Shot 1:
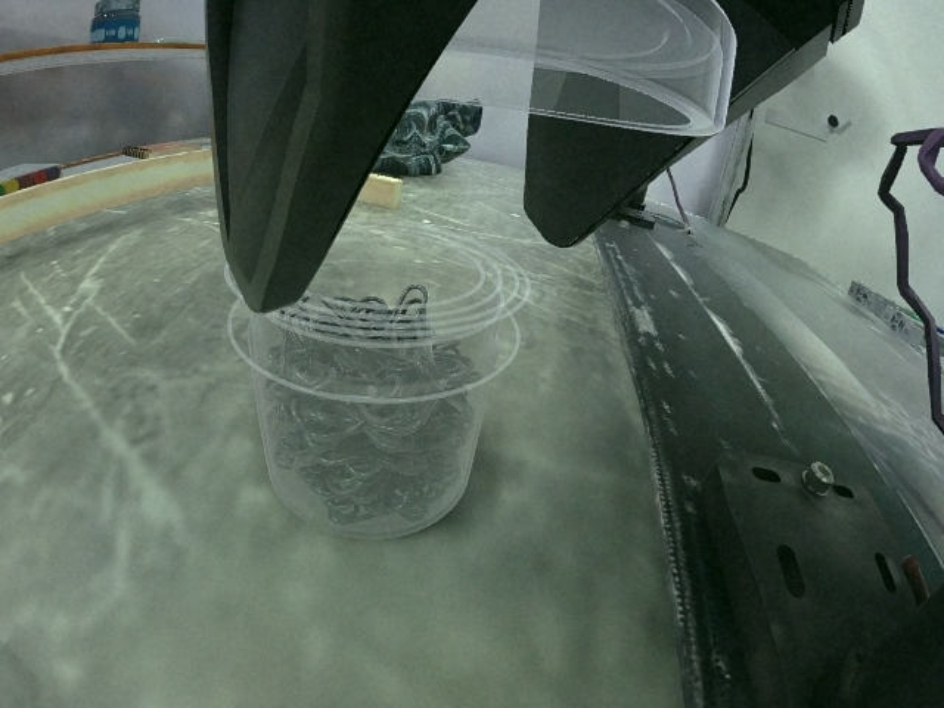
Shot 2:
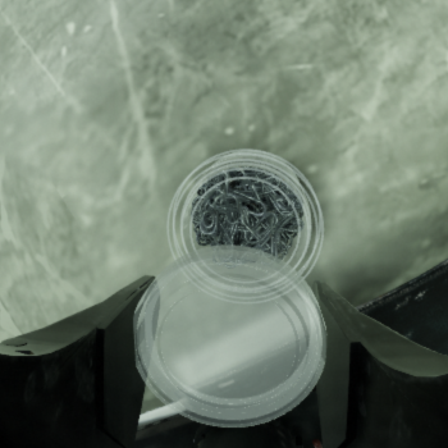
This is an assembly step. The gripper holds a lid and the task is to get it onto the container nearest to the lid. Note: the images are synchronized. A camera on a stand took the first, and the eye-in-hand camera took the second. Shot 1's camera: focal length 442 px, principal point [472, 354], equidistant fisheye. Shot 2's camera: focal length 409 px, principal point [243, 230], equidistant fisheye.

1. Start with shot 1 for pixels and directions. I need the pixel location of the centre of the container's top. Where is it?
[379, 257]

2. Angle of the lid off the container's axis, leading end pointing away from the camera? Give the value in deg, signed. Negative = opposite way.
-3

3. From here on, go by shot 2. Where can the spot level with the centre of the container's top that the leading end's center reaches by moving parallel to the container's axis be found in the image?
[237, 291]

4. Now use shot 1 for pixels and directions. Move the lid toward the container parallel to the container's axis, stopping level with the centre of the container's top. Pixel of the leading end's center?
[460, 307]

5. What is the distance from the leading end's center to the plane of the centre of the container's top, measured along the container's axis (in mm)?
33 mm

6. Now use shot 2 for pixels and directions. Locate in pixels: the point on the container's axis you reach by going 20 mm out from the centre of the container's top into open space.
[241, 250]

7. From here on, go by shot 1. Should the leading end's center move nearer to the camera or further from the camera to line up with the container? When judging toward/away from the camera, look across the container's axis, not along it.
Further

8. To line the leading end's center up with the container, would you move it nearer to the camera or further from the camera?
Further

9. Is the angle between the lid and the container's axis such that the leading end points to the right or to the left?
Right

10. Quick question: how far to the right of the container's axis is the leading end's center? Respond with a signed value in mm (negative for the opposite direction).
15

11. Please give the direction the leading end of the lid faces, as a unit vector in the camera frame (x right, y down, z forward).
[-0.13, 0.88, 0.46]

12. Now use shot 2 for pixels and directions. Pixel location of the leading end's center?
[230, 333]

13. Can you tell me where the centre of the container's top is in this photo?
[244, 232]

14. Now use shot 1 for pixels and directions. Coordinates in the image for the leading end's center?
[499, 92]
